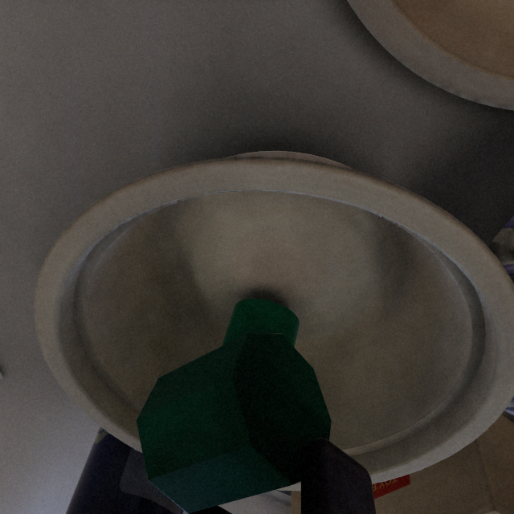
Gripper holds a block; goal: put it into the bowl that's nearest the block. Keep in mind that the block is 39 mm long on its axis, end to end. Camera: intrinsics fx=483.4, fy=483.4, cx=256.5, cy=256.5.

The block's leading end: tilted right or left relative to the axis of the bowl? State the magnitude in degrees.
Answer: 7° right
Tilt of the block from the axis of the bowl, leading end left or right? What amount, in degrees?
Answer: 7° right
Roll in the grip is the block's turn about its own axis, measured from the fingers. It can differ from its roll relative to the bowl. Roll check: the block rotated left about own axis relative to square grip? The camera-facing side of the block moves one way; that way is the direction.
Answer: no
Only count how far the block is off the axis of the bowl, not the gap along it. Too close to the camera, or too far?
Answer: Too close.
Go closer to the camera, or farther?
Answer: Farther.
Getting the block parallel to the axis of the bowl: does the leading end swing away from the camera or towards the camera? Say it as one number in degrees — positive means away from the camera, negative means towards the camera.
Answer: -5
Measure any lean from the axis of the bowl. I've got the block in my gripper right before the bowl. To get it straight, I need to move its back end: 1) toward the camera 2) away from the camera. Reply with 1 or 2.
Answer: 2
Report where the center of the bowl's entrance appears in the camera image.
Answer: (268, 374)
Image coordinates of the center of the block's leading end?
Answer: (251, 371)
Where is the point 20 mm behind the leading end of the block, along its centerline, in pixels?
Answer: (235, 422)
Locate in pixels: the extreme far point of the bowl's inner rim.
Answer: (254, 477)
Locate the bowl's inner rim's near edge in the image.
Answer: (293, 193)
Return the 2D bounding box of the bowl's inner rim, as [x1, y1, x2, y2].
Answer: [59, 193, 495, 479]
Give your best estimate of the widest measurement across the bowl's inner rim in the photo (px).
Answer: 439
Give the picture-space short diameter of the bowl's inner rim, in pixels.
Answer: 285
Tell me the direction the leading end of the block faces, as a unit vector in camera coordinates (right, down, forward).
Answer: [0.22, -0.53, 0.82]
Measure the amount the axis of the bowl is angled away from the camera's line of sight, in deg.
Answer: 52
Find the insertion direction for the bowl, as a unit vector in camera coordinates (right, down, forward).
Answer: [0.10, -0.62, 0.78]
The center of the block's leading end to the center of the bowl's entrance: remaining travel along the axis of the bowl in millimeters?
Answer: 3.0 mm
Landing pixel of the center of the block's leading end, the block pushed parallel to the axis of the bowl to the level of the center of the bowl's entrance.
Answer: (252, 364)
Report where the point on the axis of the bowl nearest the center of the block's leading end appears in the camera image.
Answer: (267, 381)
